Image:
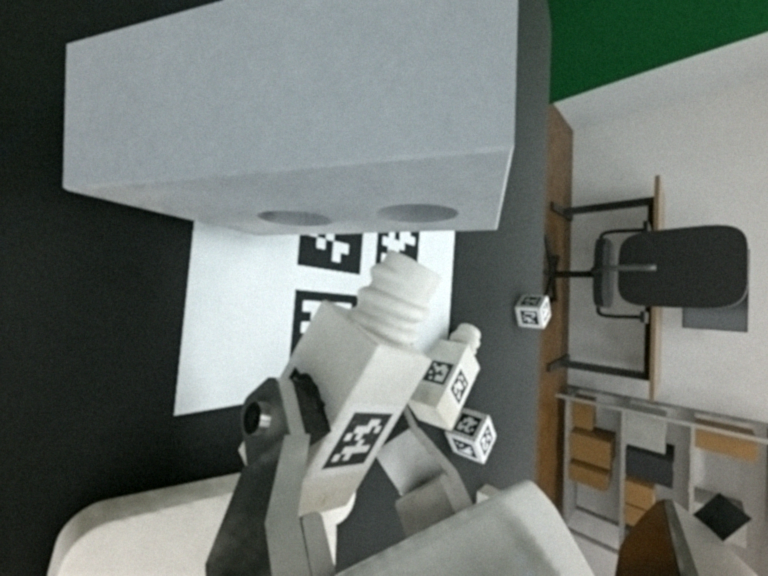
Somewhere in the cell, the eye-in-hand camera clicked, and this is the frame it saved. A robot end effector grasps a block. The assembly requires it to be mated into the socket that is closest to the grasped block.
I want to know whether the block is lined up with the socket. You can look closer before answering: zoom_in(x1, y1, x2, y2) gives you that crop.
zoom_in(200, 40, 670, 510)
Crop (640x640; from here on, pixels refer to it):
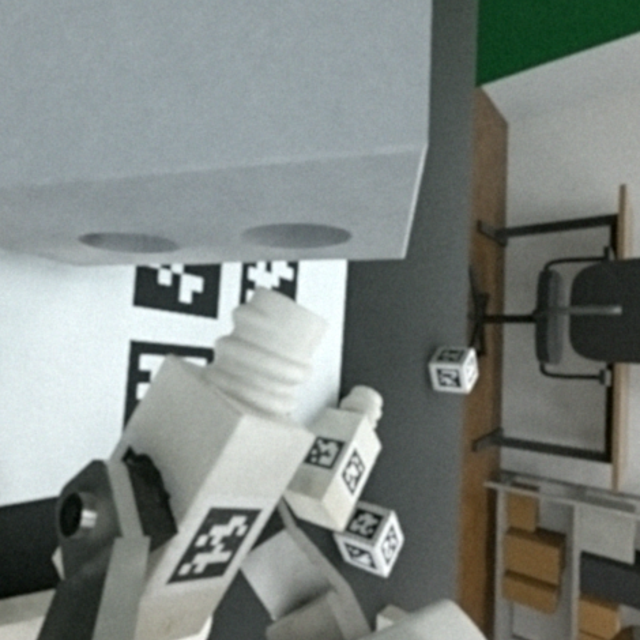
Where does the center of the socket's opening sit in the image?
(294, 237)
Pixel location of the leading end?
(294, 304)
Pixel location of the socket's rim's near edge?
(295, 223)
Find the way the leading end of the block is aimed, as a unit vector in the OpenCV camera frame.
[0.49, -0.87, -0.05]
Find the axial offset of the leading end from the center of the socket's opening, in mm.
15.8
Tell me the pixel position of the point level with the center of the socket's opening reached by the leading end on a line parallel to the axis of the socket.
(295, 239)
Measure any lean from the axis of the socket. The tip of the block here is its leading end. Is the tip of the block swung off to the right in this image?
Yes.
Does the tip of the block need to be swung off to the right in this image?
No.
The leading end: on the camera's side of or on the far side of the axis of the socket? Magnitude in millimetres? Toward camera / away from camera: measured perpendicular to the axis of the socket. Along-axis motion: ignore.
1.7 mm to the far side
